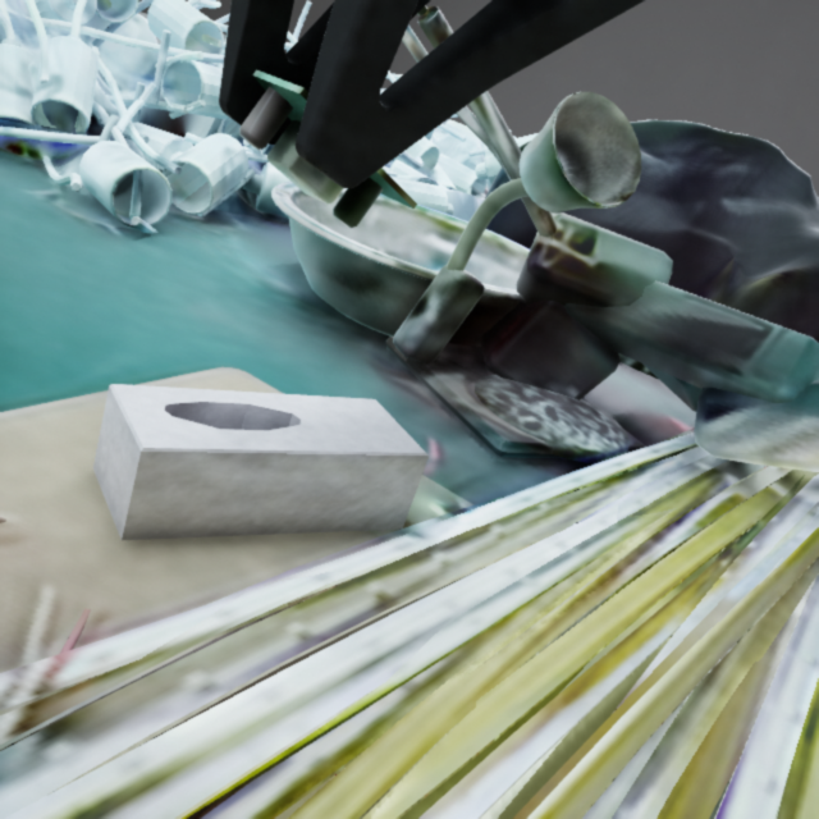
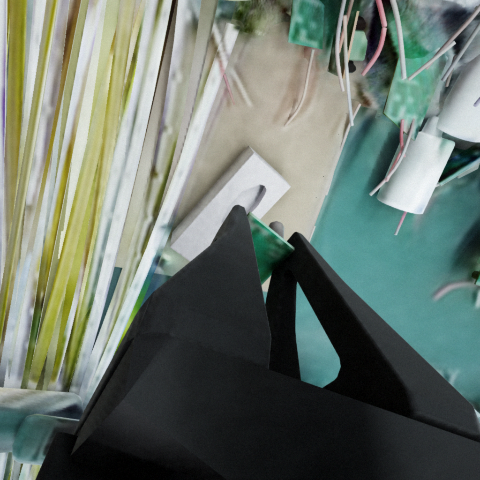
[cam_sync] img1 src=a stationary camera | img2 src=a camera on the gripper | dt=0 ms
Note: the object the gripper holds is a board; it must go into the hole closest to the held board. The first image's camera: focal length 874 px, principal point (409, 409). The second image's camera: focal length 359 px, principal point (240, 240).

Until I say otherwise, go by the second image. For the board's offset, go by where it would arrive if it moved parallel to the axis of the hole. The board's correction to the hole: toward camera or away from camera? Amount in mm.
Away from camera, 6.0 mm.
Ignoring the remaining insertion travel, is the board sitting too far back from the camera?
No.
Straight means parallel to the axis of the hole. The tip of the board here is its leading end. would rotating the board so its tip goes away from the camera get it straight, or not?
yes
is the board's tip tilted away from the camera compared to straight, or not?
no
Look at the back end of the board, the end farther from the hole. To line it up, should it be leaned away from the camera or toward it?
Toward it
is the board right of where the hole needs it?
no
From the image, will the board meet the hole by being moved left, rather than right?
No
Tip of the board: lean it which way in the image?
Left
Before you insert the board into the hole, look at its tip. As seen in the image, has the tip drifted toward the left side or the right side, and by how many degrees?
The right side, 17 degrees
